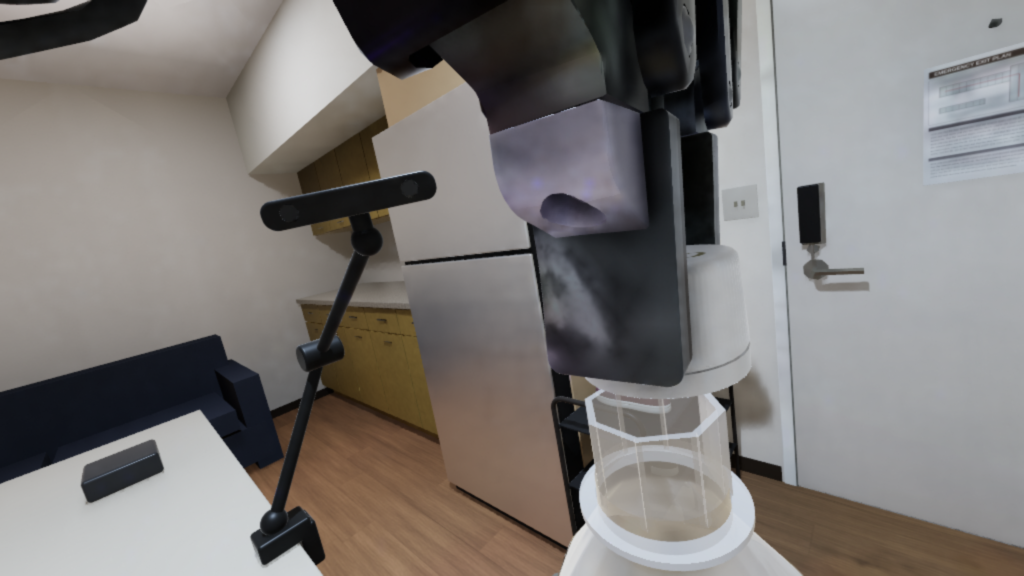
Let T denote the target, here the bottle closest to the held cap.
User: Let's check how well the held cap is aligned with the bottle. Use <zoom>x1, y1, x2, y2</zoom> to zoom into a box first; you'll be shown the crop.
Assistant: <zoom>530, 266, 840, 576</zoom>
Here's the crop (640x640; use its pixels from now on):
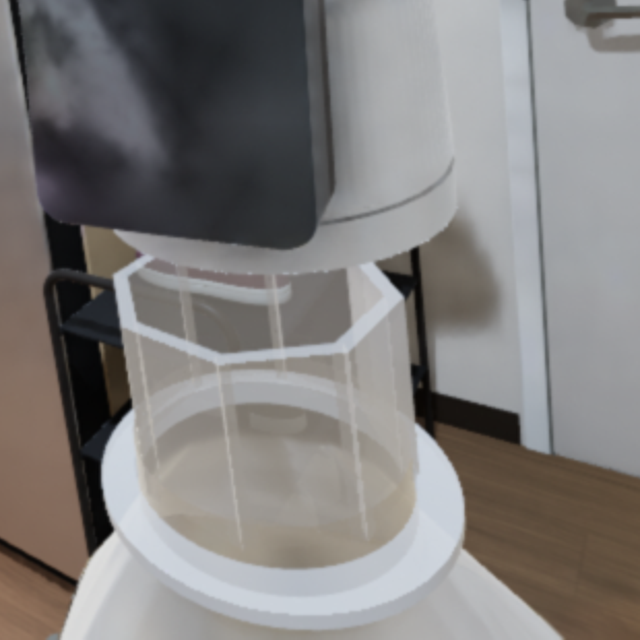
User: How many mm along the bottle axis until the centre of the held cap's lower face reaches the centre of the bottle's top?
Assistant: 6.5 mm
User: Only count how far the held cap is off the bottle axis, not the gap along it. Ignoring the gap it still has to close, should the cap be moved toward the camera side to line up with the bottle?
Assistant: Yes
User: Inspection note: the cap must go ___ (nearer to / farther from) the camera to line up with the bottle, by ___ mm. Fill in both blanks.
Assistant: Nearer to, 4.4 mm
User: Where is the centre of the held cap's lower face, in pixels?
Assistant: (269, 199)
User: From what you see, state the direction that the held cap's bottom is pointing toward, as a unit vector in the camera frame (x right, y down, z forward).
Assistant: [0.19, 0.97, 0.17]
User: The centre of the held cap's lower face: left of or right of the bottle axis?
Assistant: right
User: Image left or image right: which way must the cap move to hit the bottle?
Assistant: Image left
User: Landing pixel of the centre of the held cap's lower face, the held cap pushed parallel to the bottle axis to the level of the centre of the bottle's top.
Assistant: (276, 261)
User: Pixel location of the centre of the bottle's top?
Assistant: (245, 284)
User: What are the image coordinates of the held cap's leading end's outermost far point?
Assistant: (260, 144)
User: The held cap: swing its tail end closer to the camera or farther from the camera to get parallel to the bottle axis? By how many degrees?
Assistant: 0°
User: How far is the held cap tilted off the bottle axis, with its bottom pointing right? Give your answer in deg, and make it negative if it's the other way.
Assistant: 1
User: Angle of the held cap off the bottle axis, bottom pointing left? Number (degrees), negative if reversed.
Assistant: -1
